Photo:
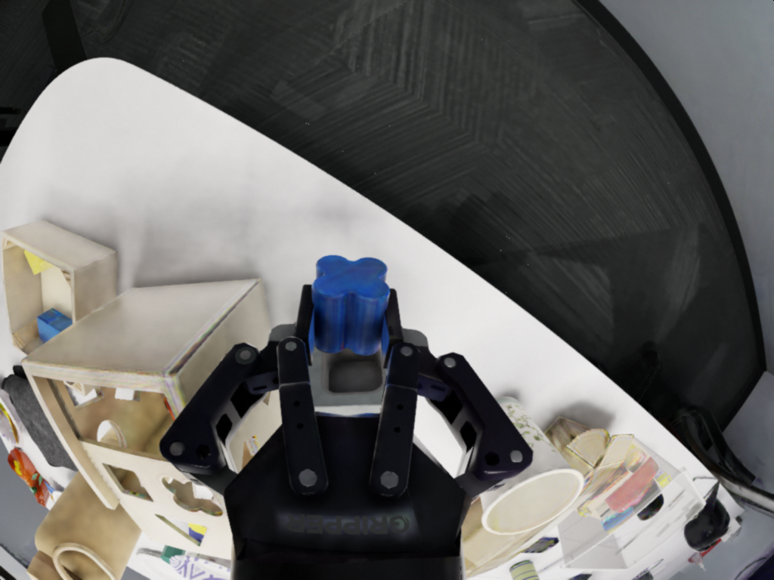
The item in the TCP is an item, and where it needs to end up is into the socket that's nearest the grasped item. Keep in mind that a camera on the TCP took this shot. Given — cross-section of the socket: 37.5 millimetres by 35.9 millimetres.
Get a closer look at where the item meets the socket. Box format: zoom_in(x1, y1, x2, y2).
zoom_in(250, 220, 440, 410)
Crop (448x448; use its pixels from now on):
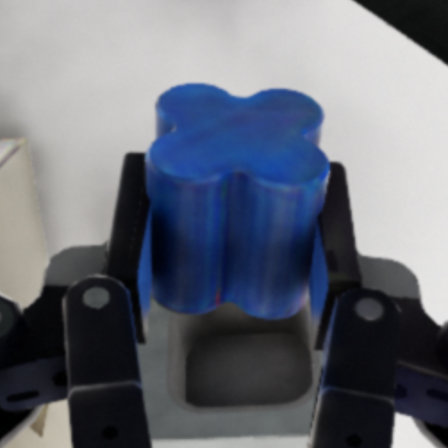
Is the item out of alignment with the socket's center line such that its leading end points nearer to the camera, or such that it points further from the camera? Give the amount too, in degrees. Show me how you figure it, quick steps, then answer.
If it were straight, the item would be seen about 39° from end-on
It's seen about 44° from end-on
Its rear end leans 44 - 39 = 5° further from the camera, so its leading end points nearer to the camera
So: nearer, 5°
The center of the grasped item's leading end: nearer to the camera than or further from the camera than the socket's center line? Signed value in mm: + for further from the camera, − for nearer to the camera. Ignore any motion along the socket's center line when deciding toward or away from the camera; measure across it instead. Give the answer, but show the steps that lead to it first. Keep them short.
Leading end at (229, 264), socket at (242, 348)
Gap along the axis ≈ 34.3 mm
Pushed straight in, it lands at (242, 342)
Its miss has a component of 6.5 px further from the camera
Scale that way ≈ 3.07 px/mm
Offset = 6.5 / 3.07 = 2.1 mm
So: 2.1
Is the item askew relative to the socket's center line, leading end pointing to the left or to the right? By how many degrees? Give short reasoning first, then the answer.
Leading end at (229, 264)
30 mm back along its center line: (235, 166)
If it were straight, that would be at (215, 176)
The difference has a component of 21.1 px to the right
At about 4.72 px/mm, that's 21.1 / 4.72 = 4.5 mm
Its rear end leans asin(4.5 / 30) = 9° that way, so its leading end points to the left
So: left, 9°
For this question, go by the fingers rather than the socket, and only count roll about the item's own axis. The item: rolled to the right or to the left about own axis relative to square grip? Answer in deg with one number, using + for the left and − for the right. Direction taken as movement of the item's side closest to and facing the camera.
1
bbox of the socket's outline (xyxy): [173, 293, 313, 407]
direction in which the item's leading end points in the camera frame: [-0.12, 0.78, 0.61]
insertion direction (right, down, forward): [0.01, 0.71, 0.70]
